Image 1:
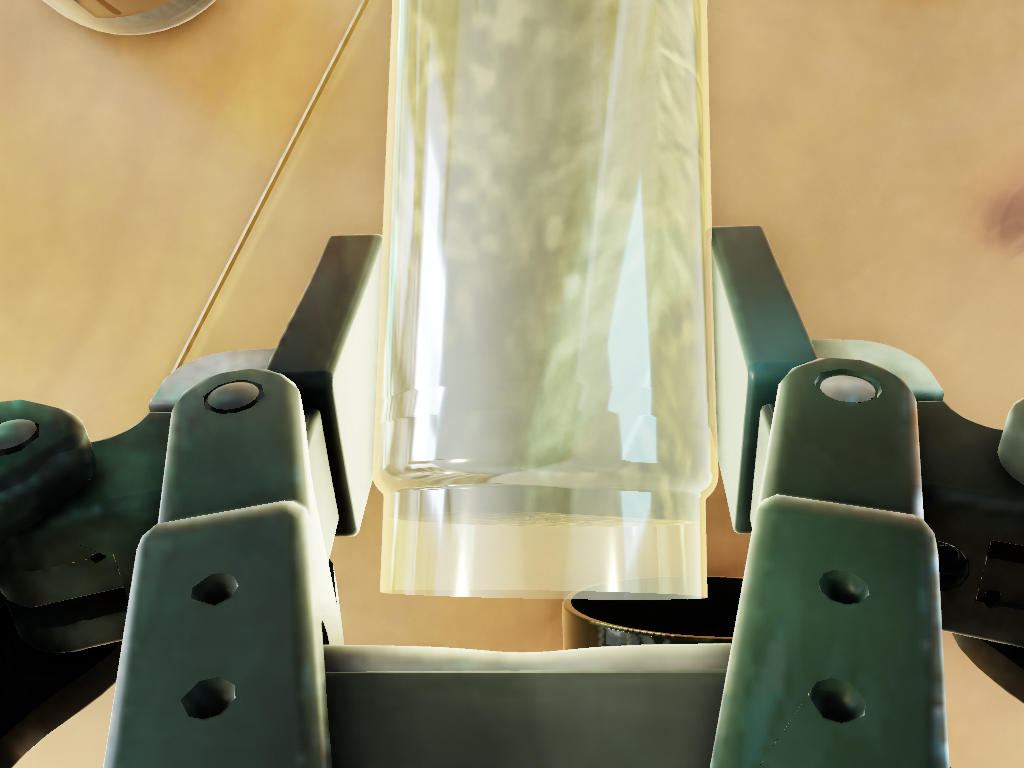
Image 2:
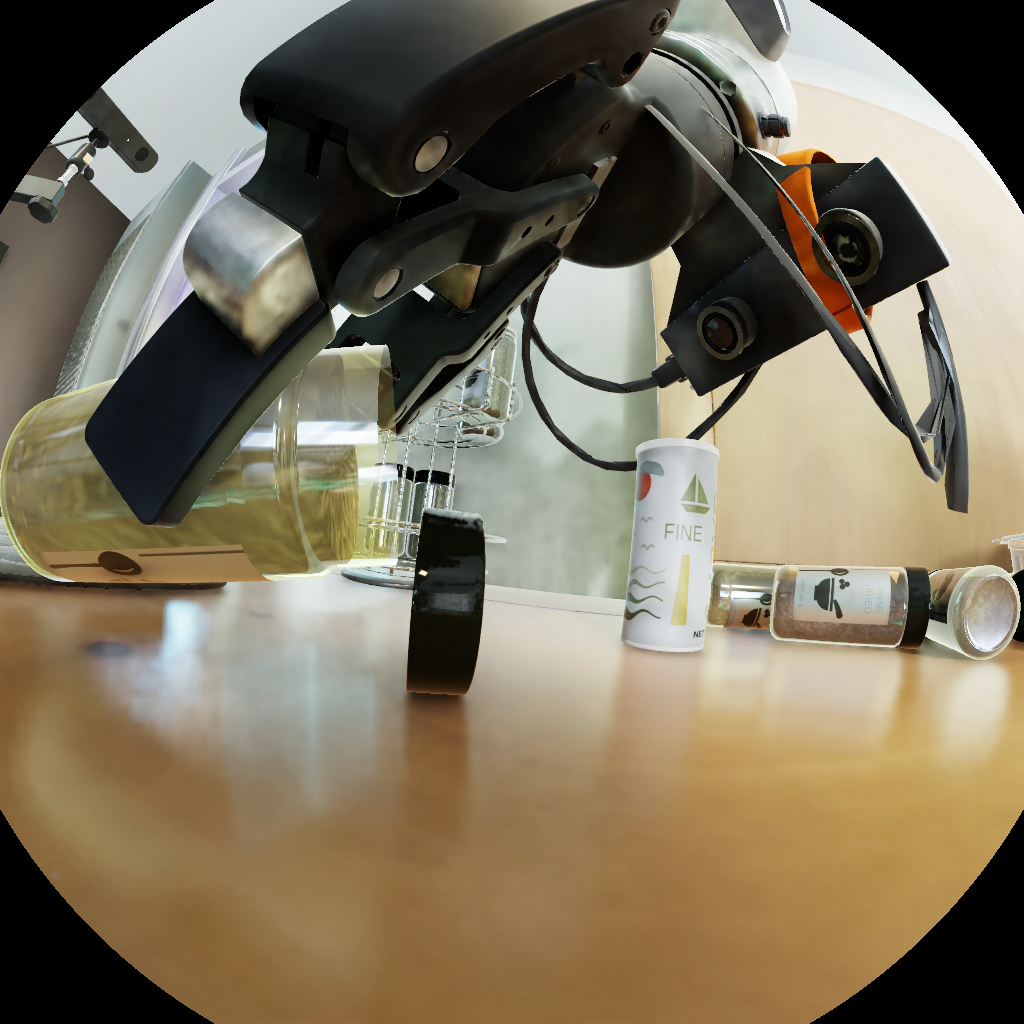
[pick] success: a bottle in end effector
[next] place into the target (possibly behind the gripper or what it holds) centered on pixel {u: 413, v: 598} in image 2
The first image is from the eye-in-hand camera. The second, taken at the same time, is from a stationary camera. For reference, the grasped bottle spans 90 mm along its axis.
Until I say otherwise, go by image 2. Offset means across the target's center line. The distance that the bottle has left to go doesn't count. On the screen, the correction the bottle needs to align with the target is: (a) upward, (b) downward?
(b) downward
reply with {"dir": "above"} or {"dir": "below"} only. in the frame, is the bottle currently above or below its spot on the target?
{"dir": "above"}
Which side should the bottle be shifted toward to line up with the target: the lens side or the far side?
the far side
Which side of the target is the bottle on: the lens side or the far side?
the lens side
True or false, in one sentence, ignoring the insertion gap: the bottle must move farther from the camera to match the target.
True, it must move farther from the camera.
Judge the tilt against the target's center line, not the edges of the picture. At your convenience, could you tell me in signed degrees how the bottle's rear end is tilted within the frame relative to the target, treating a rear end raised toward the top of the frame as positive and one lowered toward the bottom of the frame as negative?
-10°
